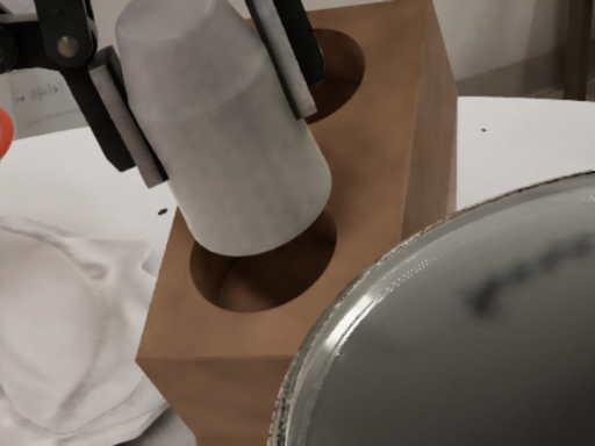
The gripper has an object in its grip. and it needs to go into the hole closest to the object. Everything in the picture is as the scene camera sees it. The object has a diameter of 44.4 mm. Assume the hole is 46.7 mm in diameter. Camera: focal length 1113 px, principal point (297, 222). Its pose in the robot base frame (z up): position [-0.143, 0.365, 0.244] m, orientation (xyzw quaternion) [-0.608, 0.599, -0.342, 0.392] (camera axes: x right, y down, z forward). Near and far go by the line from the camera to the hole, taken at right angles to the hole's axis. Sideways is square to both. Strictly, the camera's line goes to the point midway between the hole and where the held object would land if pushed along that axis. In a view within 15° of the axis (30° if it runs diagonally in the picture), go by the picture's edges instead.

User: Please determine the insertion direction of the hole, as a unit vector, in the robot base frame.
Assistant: [0.40, -0.23, -0.89]
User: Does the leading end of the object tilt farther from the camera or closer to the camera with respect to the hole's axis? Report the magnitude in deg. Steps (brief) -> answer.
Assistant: If it were straight, the object would be seen about 44° from end-on
It's seen about 49° from end-on
Its tail end leans 49 - 44 = 5° farther from the camera, so its leading end points closer to the camera
Answer: 5 deg closer
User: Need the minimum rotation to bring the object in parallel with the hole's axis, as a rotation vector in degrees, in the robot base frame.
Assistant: [1, -5, 2]
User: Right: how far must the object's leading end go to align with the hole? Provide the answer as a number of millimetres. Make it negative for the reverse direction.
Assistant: -6.1
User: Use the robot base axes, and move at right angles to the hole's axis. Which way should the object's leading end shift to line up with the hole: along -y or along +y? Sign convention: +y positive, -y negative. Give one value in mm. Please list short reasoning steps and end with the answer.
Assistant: Move right ≈ -6.1 mm, along [0.29, -0.89, 0.36]
Move farther from the camera ≈ -3.4 mm, along [0.87, 0.40, 0.29]
y: -6.1 × -0.89 + -3.4 × 0.4 = 4.1 mm
Answer: +4.1
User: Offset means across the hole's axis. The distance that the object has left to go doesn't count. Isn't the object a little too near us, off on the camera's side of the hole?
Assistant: No
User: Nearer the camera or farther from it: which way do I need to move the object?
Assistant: Nearer the camera.
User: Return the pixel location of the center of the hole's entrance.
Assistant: (262, 247)
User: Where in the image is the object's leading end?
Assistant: (259, 198)
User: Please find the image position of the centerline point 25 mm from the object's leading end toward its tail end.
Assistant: (229, 137)
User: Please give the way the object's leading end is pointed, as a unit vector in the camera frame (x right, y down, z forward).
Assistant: [0.32, 0.66, 0.68]
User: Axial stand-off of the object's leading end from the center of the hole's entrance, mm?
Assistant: 15.6 mm
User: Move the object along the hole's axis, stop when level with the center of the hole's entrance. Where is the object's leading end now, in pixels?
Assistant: (276, 230)
